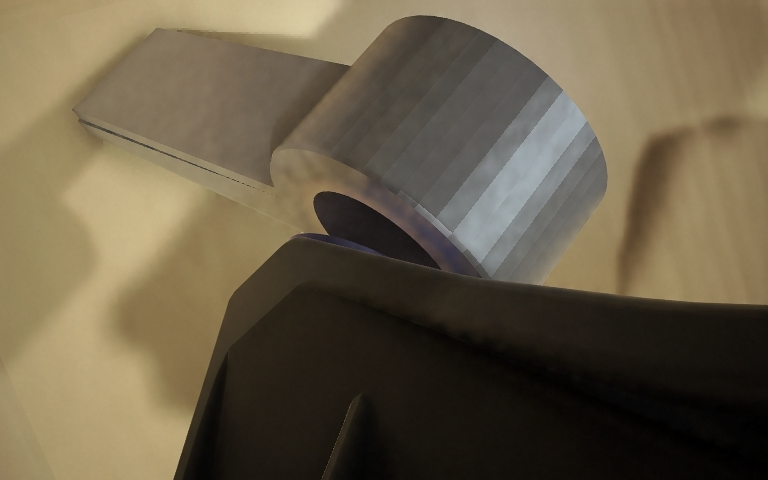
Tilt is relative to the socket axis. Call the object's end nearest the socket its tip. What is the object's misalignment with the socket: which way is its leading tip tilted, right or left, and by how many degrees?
Left, 15 degrees

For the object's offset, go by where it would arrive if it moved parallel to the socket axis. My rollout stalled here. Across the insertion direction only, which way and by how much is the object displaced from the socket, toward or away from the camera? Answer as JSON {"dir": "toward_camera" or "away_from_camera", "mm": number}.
{"dir": "toward_camera", "mm": 3}
